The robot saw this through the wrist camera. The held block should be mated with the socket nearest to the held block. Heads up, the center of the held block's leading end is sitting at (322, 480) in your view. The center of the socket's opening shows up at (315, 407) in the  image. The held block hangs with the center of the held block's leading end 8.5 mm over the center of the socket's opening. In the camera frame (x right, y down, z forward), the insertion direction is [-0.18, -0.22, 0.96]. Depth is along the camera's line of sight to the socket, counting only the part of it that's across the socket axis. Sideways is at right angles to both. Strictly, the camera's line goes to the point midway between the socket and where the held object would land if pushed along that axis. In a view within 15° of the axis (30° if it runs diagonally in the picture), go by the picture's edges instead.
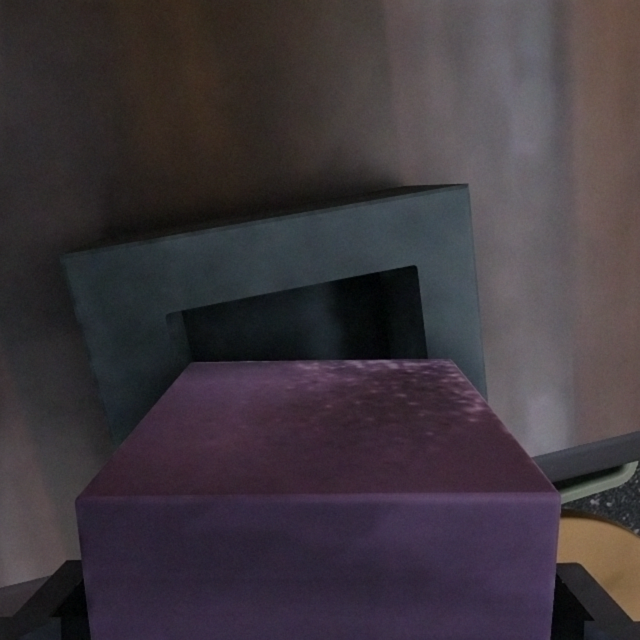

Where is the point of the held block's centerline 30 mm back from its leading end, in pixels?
(320, 584)
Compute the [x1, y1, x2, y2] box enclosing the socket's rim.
[164, 264, 442, 542]
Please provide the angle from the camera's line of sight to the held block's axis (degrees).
28°
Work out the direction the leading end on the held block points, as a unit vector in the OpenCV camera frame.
[0.01, -0.21, 0.98]
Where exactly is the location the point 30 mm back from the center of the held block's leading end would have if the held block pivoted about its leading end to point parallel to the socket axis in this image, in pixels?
(360, 585)
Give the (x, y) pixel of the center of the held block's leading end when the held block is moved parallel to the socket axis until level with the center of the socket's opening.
(314, 460)
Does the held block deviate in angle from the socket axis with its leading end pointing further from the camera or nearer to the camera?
Further
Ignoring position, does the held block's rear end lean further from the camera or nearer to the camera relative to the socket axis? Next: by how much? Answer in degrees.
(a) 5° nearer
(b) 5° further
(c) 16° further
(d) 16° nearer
a
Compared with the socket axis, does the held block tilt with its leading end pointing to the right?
Yes
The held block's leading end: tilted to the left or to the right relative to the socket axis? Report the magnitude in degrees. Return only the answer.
Right, 10°
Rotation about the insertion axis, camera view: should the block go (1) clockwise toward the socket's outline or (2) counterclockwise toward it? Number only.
2
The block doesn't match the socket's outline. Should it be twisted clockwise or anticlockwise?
anticlockwise
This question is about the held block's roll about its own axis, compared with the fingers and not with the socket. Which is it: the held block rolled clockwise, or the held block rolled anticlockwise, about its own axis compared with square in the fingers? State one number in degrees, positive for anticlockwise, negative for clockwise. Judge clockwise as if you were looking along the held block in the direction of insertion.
+1
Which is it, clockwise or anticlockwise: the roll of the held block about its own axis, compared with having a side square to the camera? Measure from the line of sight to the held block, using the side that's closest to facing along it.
Anticlockwise
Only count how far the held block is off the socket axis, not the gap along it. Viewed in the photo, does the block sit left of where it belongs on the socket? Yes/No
Yes
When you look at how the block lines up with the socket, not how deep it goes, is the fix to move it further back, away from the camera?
No
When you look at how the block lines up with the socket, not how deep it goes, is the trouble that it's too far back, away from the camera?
Yes
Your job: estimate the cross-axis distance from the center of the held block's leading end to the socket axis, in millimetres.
12.0 mm
